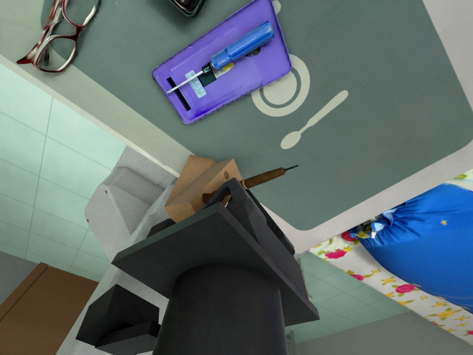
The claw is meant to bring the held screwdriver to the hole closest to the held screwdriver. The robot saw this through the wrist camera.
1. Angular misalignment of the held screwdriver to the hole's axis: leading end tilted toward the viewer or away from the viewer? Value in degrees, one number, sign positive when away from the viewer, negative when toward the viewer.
1
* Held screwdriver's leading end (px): (208, 197)
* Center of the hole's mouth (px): (205, 198)
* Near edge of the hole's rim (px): (201, 199)
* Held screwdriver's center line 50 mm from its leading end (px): (248, 183)
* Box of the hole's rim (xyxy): [201, 193, 208, 203]
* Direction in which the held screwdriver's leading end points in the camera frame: [-0.80, 0.31, 0.51]
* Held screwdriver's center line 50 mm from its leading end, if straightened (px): (250, 190)
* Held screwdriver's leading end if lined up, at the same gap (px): (207, 198)
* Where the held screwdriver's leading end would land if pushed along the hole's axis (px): (206, 198)
